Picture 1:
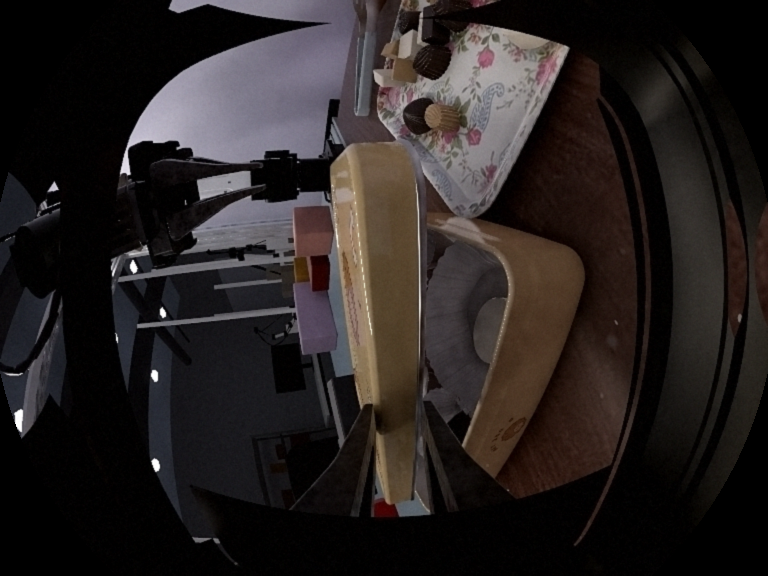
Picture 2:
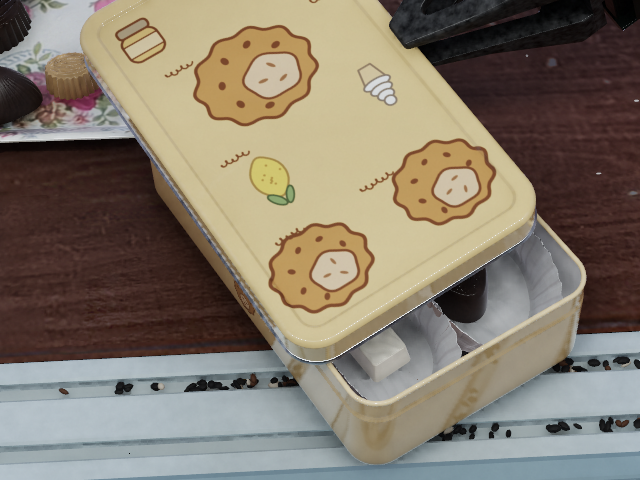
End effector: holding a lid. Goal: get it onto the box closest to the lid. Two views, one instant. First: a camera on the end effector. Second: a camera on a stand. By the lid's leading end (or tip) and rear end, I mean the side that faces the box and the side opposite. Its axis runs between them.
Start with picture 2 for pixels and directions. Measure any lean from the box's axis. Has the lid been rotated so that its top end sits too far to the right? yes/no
no
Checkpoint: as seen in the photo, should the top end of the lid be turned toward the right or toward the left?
right
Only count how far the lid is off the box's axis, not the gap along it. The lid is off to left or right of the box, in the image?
Left
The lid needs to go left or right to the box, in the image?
Right
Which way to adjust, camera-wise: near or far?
Near.
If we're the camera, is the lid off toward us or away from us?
away from us
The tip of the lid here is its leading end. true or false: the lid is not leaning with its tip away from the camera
false
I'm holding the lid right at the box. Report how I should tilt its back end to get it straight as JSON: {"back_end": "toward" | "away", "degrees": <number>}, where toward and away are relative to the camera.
{"back_end": "away", "degrees": 8}
